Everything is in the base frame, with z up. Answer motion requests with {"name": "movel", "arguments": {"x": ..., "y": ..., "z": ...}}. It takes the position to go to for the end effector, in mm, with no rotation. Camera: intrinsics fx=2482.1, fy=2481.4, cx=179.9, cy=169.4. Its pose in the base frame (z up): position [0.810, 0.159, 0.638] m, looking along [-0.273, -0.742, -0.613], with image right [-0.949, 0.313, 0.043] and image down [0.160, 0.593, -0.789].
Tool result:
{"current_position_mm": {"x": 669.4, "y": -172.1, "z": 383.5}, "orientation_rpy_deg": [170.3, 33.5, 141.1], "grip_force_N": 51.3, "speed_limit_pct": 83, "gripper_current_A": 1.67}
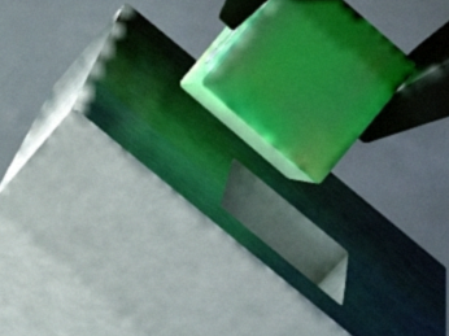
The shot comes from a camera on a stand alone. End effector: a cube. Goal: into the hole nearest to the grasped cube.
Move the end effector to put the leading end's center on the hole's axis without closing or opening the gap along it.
{"name": "movel", "arguments": {"x": 657.9, "y": -163.8, "z": 374.1}}
